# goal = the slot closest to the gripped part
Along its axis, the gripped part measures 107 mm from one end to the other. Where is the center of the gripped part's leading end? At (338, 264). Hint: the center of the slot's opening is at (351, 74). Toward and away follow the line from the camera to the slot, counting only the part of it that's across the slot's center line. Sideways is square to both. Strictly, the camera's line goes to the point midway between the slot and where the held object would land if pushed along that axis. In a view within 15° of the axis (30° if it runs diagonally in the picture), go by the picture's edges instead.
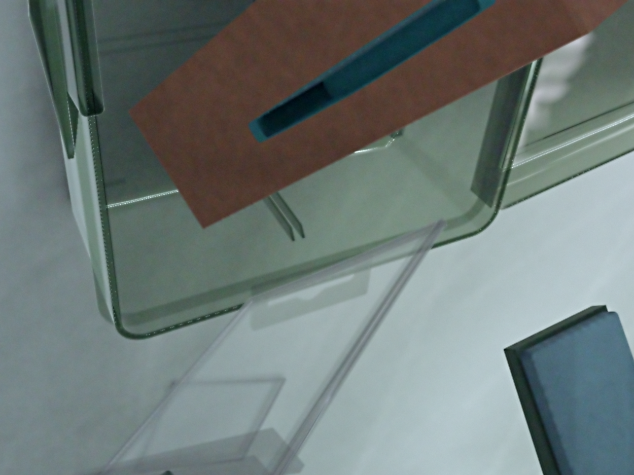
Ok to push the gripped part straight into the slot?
Not yet. Swing the gripped part's back end 9 degrees up in the image and 6 degrees away from the camera, pivoting on its leading end. Move the gripped part 25.3 mm up in the image and 22.6 mm towards the camera. Then slide it straight in.
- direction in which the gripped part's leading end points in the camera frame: [0.44, -0.56, 0.70]
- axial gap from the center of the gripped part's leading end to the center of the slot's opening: 8.1 mm
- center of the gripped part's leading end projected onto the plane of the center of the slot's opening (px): (362, 243)
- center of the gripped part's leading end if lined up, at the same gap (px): (323, 91)
